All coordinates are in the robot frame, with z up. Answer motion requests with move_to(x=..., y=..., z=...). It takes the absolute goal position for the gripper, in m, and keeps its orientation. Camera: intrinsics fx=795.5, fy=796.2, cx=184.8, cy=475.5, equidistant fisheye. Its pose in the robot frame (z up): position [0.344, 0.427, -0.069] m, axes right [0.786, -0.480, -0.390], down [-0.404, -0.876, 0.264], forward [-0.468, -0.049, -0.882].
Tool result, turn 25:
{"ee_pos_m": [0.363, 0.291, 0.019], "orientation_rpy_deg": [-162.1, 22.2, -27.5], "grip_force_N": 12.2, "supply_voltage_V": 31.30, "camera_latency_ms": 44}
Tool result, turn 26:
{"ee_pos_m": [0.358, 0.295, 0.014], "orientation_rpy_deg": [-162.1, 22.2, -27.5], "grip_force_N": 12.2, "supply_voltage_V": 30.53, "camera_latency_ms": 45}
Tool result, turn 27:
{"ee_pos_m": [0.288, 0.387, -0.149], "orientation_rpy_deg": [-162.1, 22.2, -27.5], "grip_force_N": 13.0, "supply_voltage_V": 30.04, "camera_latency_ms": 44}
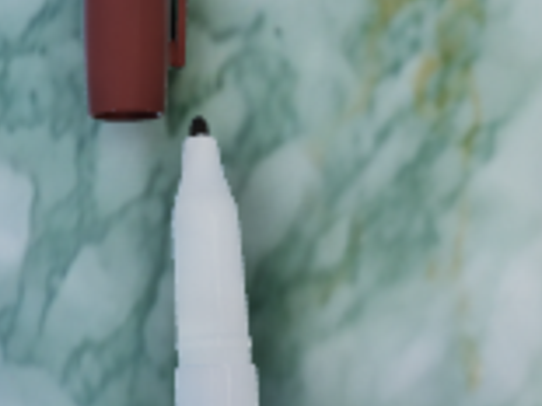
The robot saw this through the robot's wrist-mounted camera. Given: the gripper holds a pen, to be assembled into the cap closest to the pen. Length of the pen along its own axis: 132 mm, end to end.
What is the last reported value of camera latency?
44 ms

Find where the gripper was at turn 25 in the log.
[0.363, 0.291, 0.019]
